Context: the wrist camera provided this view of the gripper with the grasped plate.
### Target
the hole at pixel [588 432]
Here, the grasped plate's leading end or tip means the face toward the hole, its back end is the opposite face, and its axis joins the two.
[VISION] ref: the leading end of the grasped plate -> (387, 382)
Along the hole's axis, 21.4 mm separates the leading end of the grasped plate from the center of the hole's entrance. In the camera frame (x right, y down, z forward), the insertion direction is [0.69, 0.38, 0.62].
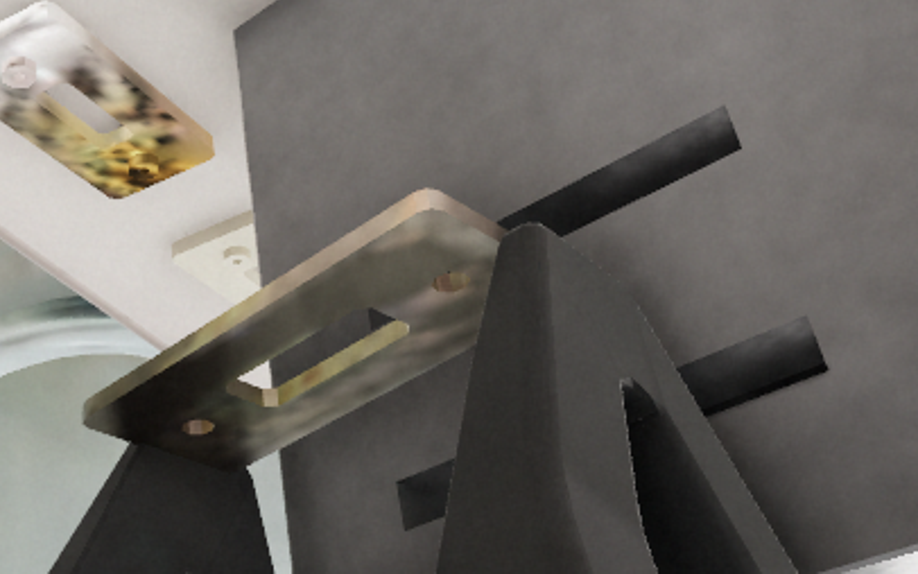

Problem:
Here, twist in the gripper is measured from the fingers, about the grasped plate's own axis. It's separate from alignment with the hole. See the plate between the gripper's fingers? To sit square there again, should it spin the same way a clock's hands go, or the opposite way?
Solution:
It should spin the same way as a clock's hands, by 2°.

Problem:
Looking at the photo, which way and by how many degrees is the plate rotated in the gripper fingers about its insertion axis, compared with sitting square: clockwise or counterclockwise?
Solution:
counterclockwise, 2°

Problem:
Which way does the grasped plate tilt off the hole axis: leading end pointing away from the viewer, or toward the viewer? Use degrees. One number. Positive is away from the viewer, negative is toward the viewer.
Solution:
-4

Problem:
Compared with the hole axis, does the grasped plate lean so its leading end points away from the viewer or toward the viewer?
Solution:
Toward

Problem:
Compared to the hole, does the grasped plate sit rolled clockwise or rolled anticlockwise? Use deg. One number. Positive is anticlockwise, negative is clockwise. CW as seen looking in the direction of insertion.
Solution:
+2

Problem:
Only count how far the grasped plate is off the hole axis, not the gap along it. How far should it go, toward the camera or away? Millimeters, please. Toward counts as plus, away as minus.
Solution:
+9.1 mm

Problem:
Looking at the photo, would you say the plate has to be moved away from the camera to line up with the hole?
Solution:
No

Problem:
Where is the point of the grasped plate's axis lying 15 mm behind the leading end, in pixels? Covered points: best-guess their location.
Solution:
(277, 335)

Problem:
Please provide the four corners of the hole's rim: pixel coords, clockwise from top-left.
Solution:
(396, 481), (807, 314), (828, 370), (404, 531)

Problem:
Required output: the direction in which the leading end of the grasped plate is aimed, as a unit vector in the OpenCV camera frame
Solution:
[0.73, 0.40, 0.56]

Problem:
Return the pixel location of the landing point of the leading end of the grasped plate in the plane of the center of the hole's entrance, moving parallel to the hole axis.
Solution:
(509, 432)
